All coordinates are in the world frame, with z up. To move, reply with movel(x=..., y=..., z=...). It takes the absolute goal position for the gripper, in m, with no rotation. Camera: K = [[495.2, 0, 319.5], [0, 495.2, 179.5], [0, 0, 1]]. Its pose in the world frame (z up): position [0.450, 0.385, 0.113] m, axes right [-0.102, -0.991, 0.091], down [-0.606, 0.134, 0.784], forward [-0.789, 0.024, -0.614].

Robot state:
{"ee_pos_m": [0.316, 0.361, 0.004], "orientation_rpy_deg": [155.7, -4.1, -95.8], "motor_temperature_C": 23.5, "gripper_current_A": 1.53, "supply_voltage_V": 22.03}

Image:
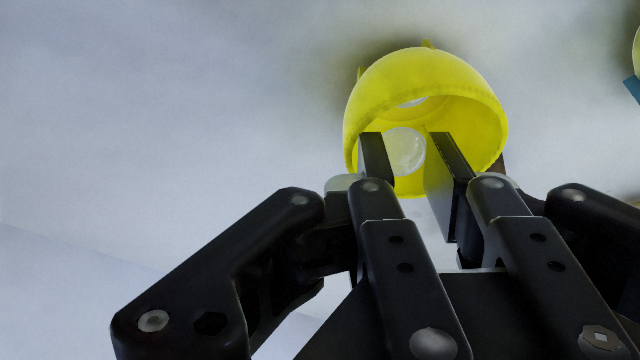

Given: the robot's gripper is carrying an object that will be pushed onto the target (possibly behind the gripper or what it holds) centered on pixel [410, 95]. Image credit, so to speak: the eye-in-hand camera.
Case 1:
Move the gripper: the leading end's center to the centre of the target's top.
movel(x=0.317, y=0.352, z=-0.020)
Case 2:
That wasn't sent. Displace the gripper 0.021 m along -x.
movel(x=0.295, y=0.361, z=0.004)
